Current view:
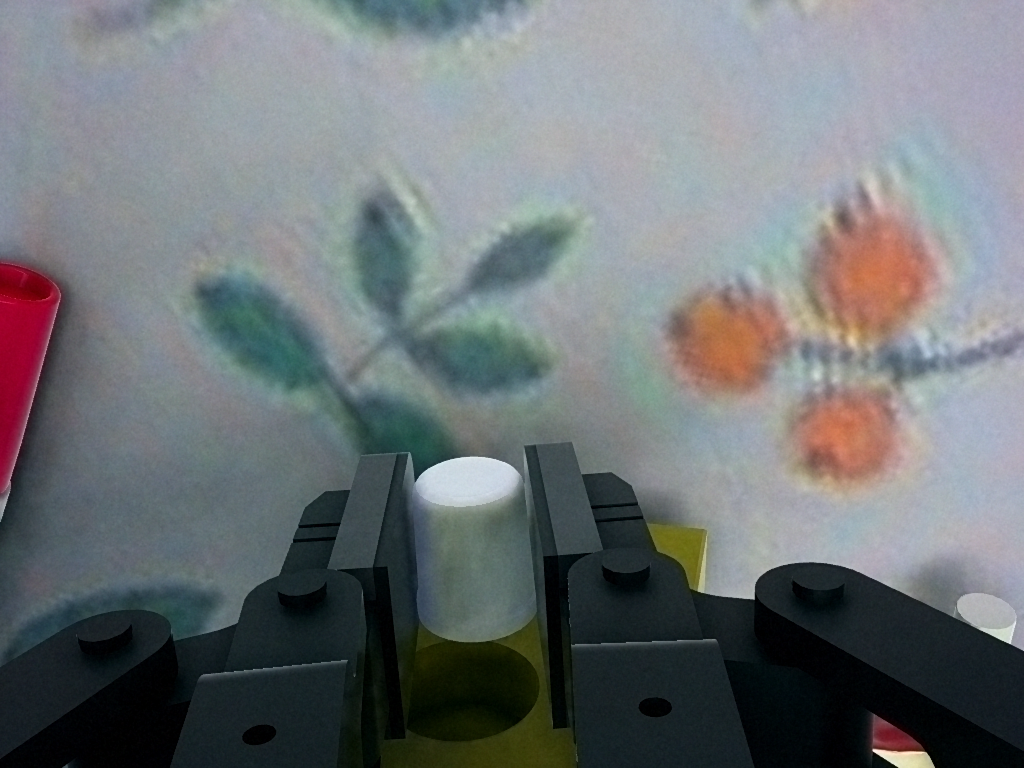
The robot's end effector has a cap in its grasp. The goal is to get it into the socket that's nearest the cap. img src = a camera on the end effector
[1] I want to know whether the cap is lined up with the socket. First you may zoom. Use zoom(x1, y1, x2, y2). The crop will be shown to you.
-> zoom(350, 318, 800, 768)
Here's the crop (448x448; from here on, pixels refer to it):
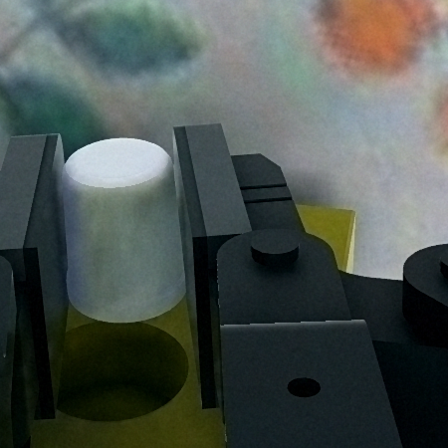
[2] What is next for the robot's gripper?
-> Shift the cap 2.8 mm left and 3.2 mm toward the camera. Then slide it straight in.
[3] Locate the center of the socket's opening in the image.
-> (111, 367)
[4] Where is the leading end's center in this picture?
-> (127, 287)
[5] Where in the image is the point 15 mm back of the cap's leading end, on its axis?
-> (119, 191)
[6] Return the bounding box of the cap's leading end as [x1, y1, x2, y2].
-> [67, 253, 187, 323]
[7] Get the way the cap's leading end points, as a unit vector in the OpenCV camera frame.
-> [0.06, 0.92, 0.39]
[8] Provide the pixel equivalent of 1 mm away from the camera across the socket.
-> 4.7
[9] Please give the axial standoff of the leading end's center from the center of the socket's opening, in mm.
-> 10.9
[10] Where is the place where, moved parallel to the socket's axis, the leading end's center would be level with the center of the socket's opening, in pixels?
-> (130, 351)
